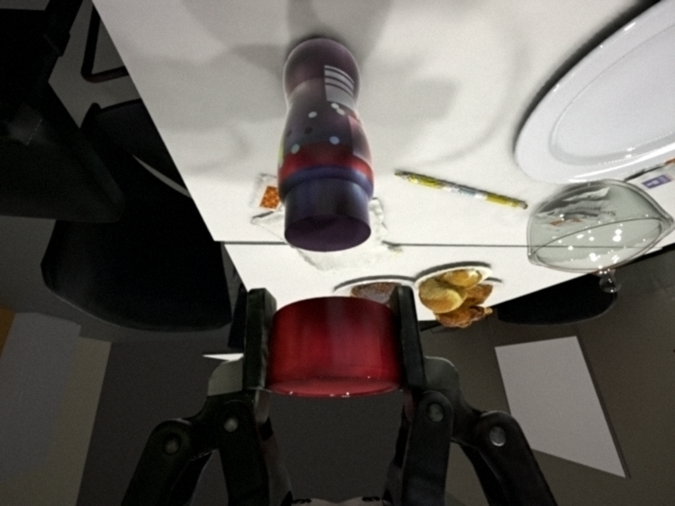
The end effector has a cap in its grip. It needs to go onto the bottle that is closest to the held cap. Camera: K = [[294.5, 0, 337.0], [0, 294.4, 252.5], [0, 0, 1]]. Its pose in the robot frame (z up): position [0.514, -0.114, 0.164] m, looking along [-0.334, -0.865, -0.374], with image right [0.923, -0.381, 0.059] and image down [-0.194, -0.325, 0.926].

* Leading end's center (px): [333, 319]
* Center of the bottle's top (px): [328, 236]
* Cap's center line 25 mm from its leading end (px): [333, 382]
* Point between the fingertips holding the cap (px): [332, 288]
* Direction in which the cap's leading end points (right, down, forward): [-0.01, -0.84, 0.54]
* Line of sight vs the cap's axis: 70 degrees
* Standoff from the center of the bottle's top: 40.1 mm
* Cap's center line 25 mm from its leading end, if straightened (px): [337, 383]
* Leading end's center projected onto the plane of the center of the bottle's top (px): [329, 235]
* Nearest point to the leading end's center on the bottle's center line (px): [332, 320]
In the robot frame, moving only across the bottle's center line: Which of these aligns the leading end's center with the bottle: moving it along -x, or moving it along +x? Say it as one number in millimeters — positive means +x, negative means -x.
-0.6
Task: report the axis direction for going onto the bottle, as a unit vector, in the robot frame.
[0.00, 0.00, -1.00]
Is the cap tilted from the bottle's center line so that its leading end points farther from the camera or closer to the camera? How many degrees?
Farther, 10 degrees
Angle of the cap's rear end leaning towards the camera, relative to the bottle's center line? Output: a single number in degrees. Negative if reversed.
10
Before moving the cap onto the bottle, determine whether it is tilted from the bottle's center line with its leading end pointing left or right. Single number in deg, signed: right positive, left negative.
3
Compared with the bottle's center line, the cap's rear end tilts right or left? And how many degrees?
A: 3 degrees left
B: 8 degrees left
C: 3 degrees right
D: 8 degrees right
A
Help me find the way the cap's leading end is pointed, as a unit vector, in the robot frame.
[-0.02, -0.19, -0.98]
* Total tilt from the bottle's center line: 11 degrees
